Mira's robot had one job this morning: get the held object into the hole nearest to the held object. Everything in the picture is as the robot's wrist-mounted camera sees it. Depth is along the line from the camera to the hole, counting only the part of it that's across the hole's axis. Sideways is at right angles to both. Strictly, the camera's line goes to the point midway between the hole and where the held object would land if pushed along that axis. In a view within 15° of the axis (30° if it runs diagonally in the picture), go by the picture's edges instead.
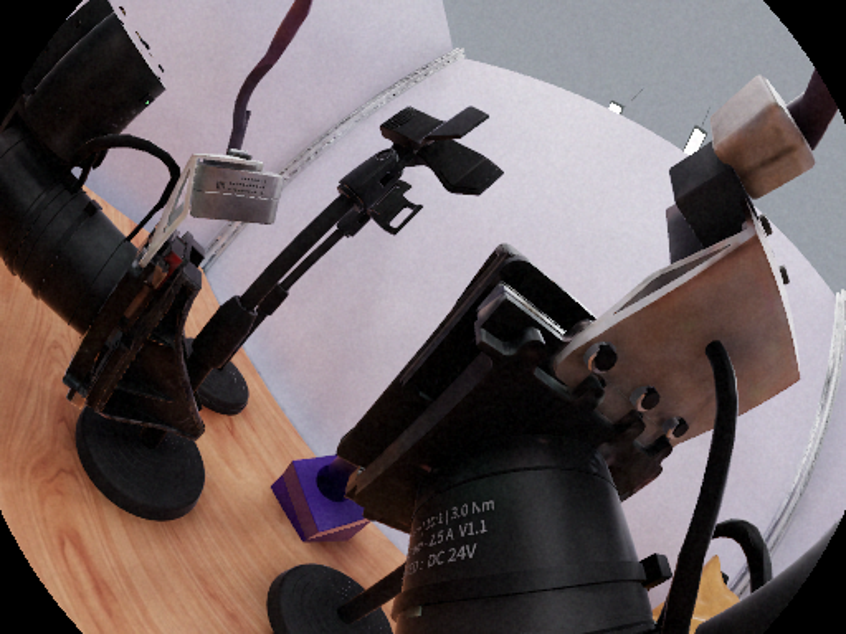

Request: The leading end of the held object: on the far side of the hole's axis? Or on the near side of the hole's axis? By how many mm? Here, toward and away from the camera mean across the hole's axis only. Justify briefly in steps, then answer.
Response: Leading end at (345, 474), hole at (335, 483)
Gap along the axis ≈ 8.7 mm
Pushed straight in, it lands at (341, 478)
Its miss has a component of 7.8 px to the far side
Scale that way ≈ 0.87 px/mm
Offset = 7.8 / 0.87 = 9.0 mm
So: Far side, 9.0 mm

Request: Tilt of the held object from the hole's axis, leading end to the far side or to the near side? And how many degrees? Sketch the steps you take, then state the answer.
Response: If it were straight, the held object would be seen about 34° from end-on
It's seen about 27° from end-on
Its back end leans 34 - 27 = 7° to the near side, so its leading end points to the far side
So: Far side, 7°
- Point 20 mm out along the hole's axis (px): (344, 475)
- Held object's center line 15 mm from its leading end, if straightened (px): (352, 468)
